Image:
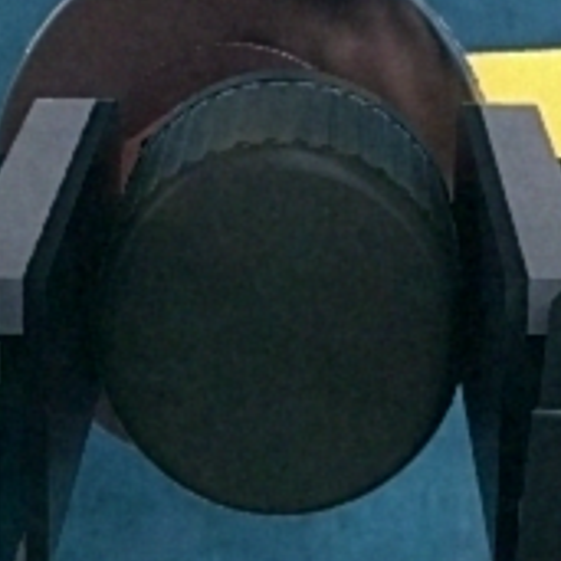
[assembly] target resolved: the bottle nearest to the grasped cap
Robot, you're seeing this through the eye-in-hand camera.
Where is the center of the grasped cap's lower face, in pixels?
[287, 240]
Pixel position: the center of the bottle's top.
[228, 210]
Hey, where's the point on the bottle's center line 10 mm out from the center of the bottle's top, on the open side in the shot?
[224, 216]
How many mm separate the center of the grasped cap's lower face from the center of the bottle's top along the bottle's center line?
Unclear from nearly end-on: probably 0 to 18 mm. A side view would settle it.
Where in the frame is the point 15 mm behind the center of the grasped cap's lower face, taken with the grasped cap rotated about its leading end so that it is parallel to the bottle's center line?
[287, 253]
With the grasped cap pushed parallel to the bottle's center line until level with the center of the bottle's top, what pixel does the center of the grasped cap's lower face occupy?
[287, 236]
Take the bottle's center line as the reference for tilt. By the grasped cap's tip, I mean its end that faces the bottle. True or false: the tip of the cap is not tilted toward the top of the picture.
False
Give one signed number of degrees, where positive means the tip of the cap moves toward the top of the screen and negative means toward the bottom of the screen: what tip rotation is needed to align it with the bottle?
-17
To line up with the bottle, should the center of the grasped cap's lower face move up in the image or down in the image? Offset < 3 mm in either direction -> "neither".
neither
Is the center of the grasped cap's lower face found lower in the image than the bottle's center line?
Yes
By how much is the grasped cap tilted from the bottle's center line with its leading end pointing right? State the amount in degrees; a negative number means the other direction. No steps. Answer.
1
